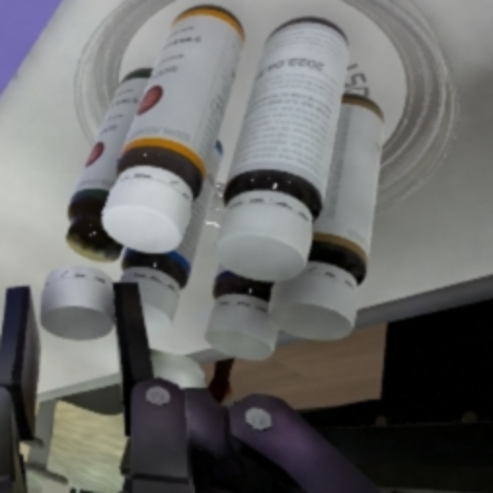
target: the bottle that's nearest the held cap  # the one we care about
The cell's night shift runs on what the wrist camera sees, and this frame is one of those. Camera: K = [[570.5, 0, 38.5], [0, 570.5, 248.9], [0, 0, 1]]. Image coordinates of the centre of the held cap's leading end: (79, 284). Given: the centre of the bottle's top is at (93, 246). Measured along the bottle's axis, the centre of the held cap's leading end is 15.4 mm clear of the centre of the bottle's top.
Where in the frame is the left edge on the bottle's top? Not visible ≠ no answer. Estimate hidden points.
(65, 236)
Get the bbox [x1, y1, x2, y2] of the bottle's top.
[65, 229, 120, 262]
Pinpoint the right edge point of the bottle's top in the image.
(120, 256)
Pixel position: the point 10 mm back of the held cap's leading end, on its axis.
(77, 313)
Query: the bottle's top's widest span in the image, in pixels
58 px
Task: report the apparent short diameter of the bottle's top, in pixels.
27 px
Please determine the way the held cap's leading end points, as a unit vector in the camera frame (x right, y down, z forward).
[0.10, -0.82, 0.57]
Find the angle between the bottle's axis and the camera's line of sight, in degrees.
61.6 degrees
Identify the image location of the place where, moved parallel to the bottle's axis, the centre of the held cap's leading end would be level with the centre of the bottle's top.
(95, 242)
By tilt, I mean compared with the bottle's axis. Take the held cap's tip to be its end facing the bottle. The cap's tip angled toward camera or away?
away
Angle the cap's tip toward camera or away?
toward
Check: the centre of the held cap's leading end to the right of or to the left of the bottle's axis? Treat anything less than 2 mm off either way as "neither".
neither
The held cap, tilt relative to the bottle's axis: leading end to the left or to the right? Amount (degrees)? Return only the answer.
Left, 14.4 degrees
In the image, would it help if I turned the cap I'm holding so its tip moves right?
Yes
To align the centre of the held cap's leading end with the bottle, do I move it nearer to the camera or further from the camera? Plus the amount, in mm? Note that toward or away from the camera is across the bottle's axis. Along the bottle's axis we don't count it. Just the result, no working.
Further, 3.3 mm
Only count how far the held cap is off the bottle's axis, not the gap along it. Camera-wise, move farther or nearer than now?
Farther
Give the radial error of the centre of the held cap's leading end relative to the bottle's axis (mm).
3.3 mm
